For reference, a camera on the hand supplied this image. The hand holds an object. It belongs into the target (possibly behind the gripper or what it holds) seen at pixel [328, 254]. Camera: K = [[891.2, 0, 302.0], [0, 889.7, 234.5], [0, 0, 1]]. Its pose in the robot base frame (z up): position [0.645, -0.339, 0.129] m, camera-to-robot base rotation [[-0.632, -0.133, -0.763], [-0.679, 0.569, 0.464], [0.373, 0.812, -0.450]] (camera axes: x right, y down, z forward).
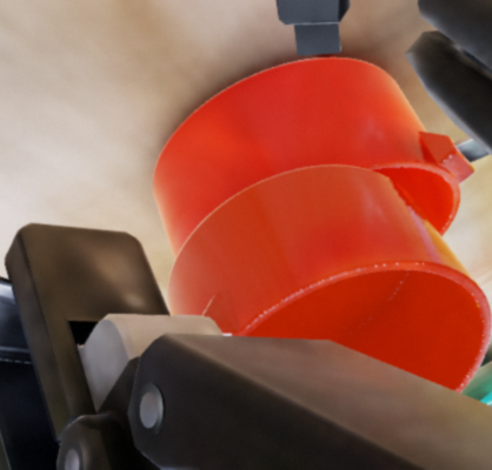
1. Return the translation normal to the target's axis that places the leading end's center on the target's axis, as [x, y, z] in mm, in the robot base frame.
[-23.3, 4.6, 0.0]

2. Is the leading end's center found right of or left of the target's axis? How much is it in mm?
8.2 mm left

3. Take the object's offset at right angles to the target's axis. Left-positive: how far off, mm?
8.2 mm

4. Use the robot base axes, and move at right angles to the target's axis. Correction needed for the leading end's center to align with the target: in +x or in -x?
-x

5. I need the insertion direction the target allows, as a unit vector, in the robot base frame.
[0.00, 0.00, -1.00]

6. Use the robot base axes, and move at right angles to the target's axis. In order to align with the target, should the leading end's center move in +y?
yes

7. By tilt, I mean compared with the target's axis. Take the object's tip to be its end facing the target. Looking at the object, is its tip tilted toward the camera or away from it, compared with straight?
away

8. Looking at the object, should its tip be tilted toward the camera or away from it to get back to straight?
toward

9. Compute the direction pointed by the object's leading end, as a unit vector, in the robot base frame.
[-0.23, 0.17, -0.96]

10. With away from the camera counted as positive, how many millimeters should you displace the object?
22.2 mm

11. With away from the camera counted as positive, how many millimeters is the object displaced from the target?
-22.2 mm
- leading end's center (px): [296, 268]
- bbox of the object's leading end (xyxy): [166, 160, 419, 358]
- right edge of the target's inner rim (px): [454, 196]
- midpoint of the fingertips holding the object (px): [52, 292]
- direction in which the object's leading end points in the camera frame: [-0.32, -0.65, 0.69]
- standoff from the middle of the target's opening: 10.4 mm
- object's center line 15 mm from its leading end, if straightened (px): [322, 326]
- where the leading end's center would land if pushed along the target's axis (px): [279, 231]
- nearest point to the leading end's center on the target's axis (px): [344, 289]
